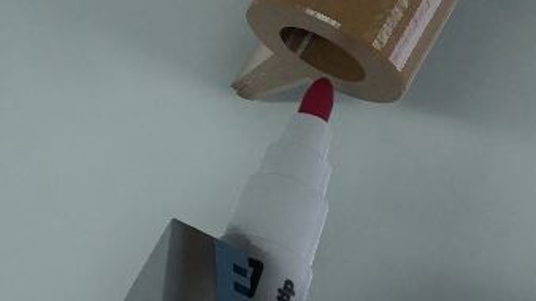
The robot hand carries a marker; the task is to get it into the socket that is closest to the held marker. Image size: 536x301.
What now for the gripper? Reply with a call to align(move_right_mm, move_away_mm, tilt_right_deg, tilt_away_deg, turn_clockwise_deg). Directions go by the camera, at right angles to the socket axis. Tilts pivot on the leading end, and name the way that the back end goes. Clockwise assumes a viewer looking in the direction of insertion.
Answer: align(-2.1, 0.3, -10, 14, 0)
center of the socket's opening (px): (321, 54)
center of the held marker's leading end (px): (325, 79)
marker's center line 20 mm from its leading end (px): (280, 209)
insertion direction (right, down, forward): [0.53, -0.83, 0.19]
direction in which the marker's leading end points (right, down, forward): [0.37, -0.83, 0.43]
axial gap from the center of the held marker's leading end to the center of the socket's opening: 2.8 mm
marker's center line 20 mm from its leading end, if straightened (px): (250, 206)
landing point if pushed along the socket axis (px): (336, 62)
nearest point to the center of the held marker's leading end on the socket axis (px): (311, 71)
